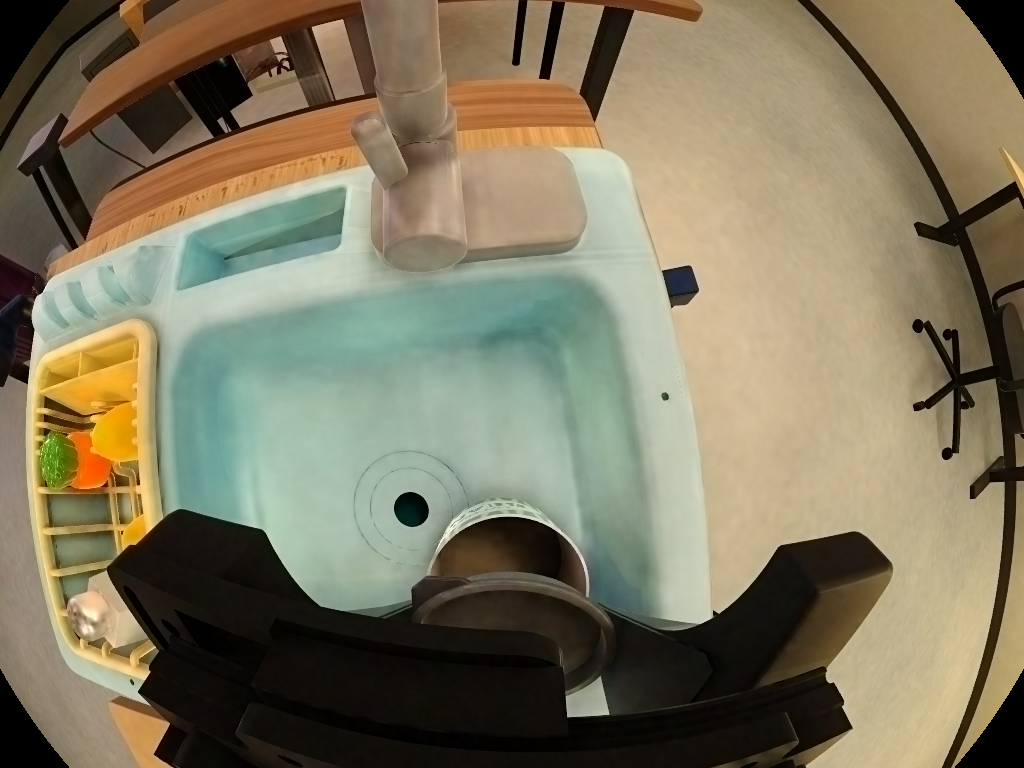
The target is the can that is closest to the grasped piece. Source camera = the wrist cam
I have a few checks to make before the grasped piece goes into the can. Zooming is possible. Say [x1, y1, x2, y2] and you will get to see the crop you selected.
[340, 428, 680, 768]
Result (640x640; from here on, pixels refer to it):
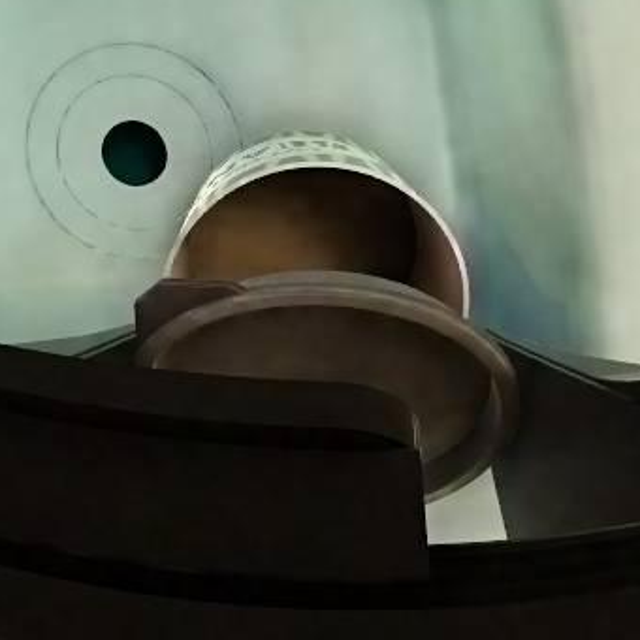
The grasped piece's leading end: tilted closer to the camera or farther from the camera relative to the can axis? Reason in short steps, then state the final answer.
Leading end at (323, 387)
10 mm back along its center line: (320, 430)
If it were straight, that would be at (327, 412)
The difference has a component of 19.6 px farther from the camera
At about 5.07 px/mm, that's 19.6 / 5.07 = 3.9 mm
Its rear end leans asin(3.9 / 10) = 23° that way, so its leading end points closer to the camera
So: Closer
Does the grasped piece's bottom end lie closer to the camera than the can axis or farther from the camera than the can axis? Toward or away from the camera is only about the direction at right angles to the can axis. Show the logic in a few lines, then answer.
Leading end at (323, 387), can at (316, 310)
Gap along the axis ≈ 20.9 mm
Pushed straight in, it lands at (315, 344)
Its miss has a component of 33.2 px farther from the camera
Scale that way ≈ 4.51 px/mm
Offset = 33.2 / 4.51 = 7.4 mm
So: Farther
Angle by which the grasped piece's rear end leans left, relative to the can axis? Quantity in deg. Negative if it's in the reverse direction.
10
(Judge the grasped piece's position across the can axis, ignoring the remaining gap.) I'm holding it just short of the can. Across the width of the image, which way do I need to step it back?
To the right.
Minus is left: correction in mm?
1.5 mm
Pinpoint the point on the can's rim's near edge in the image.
(290, 168)
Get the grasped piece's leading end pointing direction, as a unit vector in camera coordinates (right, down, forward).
[0.04, -0.25, 0.97]
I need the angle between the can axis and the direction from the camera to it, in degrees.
20
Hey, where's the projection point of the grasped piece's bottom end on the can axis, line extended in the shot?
(324, 349)
